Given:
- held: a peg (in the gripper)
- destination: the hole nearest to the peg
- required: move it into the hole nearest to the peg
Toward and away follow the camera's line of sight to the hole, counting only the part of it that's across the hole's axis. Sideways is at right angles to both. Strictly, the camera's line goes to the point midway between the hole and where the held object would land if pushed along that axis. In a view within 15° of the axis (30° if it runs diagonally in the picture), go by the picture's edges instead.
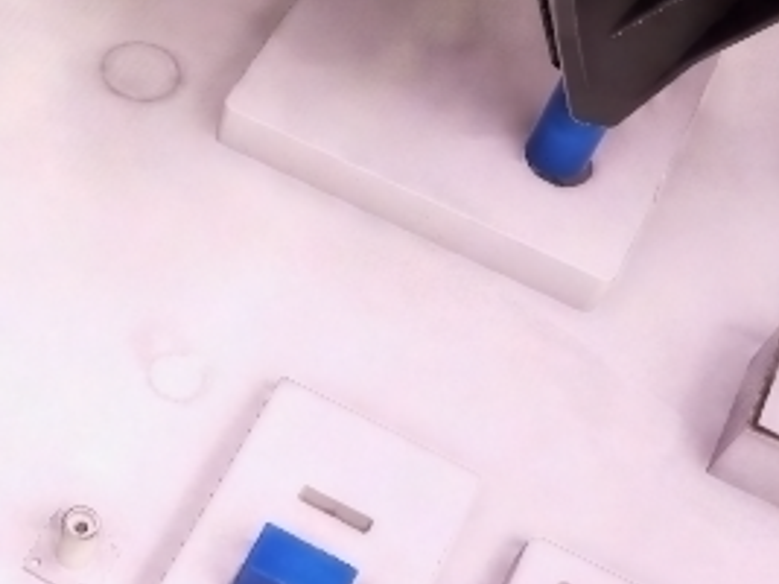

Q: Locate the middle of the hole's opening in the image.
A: [559, 160]
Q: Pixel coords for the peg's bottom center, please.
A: [555, 154]
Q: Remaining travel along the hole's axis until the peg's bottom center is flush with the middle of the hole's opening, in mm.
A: 2 mm
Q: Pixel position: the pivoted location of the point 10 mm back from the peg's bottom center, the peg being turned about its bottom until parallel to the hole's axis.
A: [570, 128]
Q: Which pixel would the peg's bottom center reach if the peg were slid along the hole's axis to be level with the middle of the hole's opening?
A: [552, 159]
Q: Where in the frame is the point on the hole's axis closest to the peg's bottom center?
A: [562, 156]
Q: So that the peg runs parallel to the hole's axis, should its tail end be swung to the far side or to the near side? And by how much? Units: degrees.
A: 0 deg
